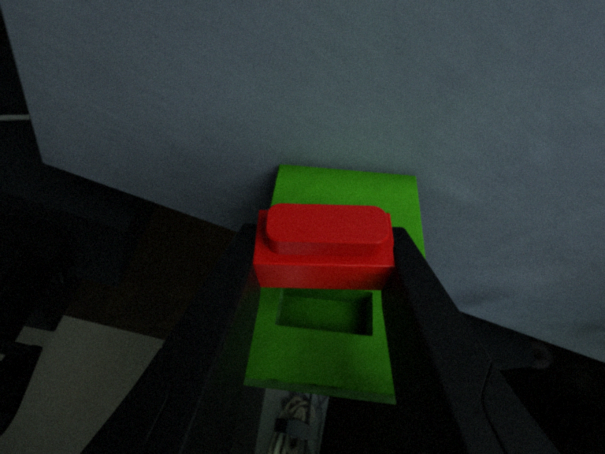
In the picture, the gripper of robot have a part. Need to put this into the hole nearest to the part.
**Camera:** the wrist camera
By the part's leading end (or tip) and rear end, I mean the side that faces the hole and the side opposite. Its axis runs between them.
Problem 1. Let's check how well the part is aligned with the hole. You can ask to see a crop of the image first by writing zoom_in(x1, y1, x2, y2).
zoom_in(150, 140, 390, 380)
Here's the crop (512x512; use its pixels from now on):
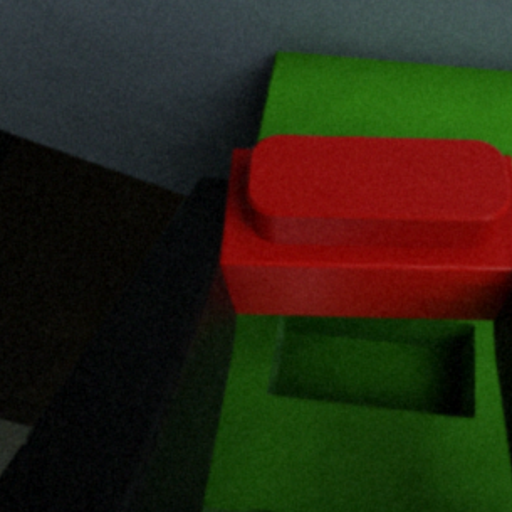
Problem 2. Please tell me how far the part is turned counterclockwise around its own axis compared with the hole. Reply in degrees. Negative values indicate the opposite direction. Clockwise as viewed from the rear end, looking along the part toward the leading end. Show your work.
Across its leading end, its midline runs from (237, 260) to (489, 267)
Matched to the hole, that would run from (239, 251) to (490, 277)
So it's rolled about 5° counterclockwise
Final answer: 5
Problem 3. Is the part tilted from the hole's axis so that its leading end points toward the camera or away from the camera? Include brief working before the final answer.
Leading end at (363, 263)
20 mm back along its center line: (373, 184)
If it were straight, that would be at (373, 176)
The difference has a component of 8.2 px toward the camera
At about 7.91 px/mm, that's 8.2 / 7.91 = 1.0 mm
Its rear end leans asin(1.0 / 20) = 3° that way, so its leading end points away from the camera
Final answer: away
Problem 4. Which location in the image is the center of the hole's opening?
(373, 358)
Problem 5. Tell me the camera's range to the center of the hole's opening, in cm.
11.9 cm
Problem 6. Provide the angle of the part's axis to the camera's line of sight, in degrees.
24
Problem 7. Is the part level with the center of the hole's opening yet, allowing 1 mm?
no
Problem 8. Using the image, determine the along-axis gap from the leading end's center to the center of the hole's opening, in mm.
33.6
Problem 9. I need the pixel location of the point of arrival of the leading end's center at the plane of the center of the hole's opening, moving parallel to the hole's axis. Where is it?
(353, 354)
